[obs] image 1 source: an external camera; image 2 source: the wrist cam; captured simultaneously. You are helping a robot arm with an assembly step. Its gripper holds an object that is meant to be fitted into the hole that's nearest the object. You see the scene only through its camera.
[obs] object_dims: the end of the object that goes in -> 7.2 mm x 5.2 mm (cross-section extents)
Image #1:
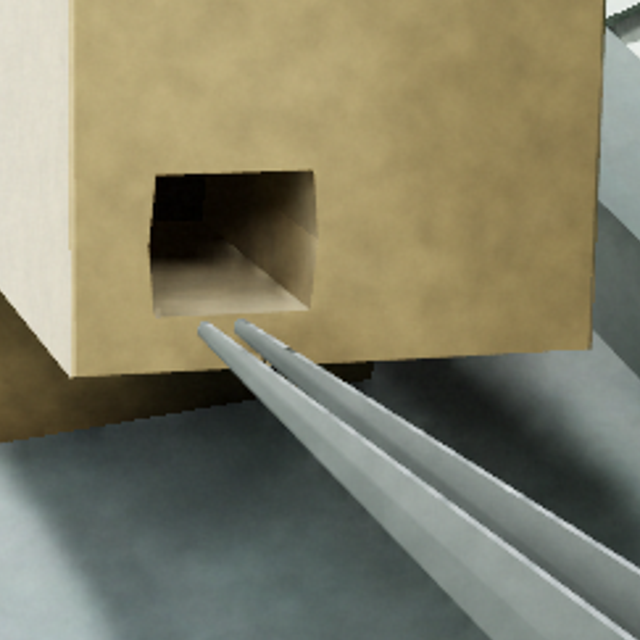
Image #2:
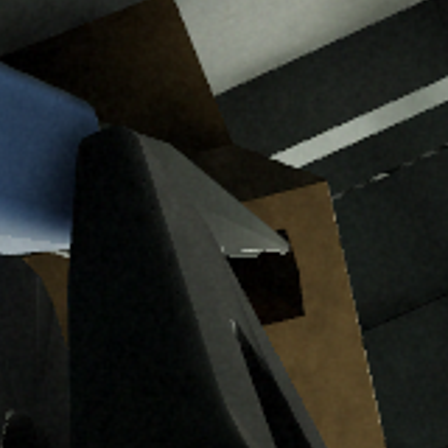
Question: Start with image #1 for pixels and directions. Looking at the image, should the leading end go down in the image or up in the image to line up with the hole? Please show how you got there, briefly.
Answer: Leading end at (219, 325), hole at (234, 243)
Gap along the axis ≈ 5.9 mm
Pushed straight in, it lands at (197, 305)
Its miss has a component of 59.2 px down in the image
Scale that way ≈ 14.49 px/mm
Offset = 59.2 / 14.49 = 4.1 mm
Answer: up
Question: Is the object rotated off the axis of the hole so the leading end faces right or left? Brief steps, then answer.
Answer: Leading end at (219, 325)
30 mm back along its center line: (512, 564)
If it were straight, that would be at (350, 450)
The difference has a component of 182.4 px right
At about 16.57 px/mm, that's 182.4 / 16.57 = 11.0 mm
Its back end leans asin(11.0 / 30) = 22° that way, so its leading end points left
Answer: left
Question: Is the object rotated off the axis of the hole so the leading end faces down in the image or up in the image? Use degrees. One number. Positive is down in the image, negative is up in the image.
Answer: -17
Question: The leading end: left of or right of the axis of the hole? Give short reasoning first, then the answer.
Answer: Leading end at (219, 325), hole at (234, 243)
Gap along the axis ≈ 5.9 mm
Pushed straight in, it lands at (197, 305)
Its miss has a component of 37.2 px left
Scale that way ≈ 14.48 px/mm
Offset = 37.2 / 14.48 = 2.6 mm
Answer: left
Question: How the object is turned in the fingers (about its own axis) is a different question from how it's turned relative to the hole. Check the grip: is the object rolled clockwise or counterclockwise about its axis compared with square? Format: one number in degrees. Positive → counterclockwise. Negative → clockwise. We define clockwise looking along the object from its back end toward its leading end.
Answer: -16
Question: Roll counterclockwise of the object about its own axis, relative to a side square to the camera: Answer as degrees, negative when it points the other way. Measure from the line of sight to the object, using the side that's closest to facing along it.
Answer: 33
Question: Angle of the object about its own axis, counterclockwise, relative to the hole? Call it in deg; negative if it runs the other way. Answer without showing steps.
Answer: -8
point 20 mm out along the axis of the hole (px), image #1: (316, 311)
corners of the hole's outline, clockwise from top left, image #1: (149, 175), (319, 169), (316, 309), (148, 317)
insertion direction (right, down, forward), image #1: [-0.30, -0.25, 0.92]
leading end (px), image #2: (271, 248)
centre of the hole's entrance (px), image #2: (246, 284)
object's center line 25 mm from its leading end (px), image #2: (207, 228)
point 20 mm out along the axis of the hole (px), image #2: (288, 316)
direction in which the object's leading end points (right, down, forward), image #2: [0.35, 0.10, 0.93]
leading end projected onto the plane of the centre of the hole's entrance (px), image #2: (259, 241)
